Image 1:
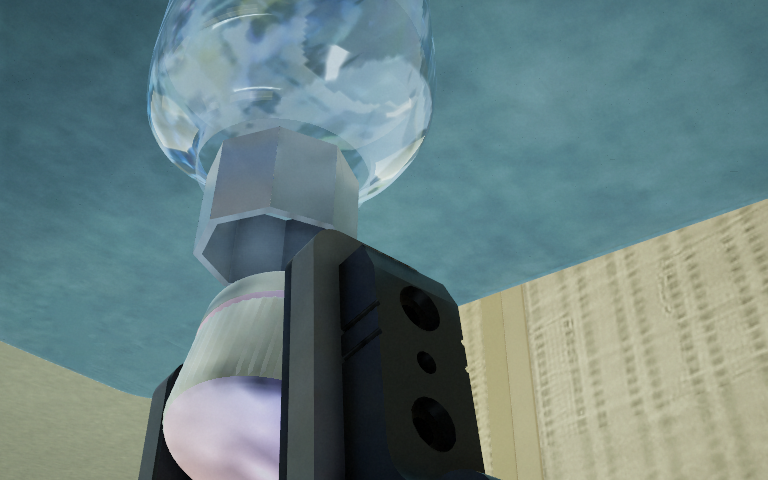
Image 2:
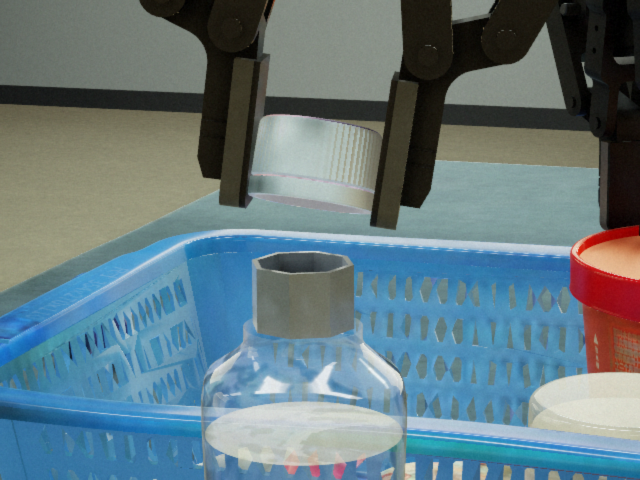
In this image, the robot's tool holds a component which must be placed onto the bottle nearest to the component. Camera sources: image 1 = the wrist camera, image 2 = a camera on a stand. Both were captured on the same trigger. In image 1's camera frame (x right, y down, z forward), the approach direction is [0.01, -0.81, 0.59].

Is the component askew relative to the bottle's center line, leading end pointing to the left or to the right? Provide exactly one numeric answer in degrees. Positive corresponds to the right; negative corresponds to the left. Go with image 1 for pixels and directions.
10

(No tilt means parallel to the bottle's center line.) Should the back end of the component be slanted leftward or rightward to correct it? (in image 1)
It should be slanted rightward.

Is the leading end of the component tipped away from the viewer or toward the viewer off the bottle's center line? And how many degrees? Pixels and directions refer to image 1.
Away, 15°

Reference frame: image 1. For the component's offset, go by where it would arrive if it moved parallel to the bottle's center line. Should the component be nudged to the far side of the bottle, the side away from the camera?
No

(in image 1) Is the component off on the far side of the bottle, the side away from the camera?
Yes

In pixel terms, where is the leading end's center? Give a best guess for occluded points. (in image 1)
[304, 349]

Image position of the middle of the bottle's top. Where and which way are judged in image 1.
[274, 257]

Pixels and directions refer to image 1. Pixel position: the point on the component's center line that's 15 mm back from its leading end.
[280, 426]

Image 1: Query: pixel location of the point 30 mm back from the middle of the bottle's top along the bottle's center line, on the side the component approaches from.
[255, 428]

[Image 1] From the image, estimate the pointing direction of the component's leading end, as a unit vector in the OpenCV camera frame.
[0.14, -0.61, 0.78]

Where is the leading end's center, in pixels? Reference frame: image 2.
[310, 204]

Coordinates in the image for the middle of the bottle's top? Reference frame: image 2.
[302, 262]

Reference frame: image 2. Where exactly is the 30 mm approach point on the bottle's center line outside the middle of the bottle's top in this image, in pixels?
[301, 147]

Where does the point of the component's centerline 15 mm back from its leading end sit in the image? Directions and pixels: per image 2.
[319, 145]

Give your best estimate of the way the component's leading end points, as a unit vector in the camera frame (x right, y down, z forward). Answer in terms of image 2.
[-0.15, 0.99, -0.06]

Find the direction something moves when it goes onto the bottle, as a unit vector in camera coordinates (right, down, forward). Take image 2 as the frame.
[0.01, 0.98, 0.22]

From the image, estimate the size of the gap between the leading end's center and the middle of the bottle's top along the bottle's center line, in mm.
16 mm

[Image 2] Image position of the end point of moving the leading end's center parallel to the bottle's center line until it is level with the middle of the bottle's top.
[310, 267]

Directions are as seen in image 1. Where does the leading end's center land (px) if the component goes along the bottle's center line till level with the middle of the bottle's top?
[311, 262]

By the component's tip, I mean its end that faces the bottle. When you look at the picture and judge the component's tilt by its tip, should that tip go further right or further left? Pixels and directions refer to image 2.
The tip should go further right.
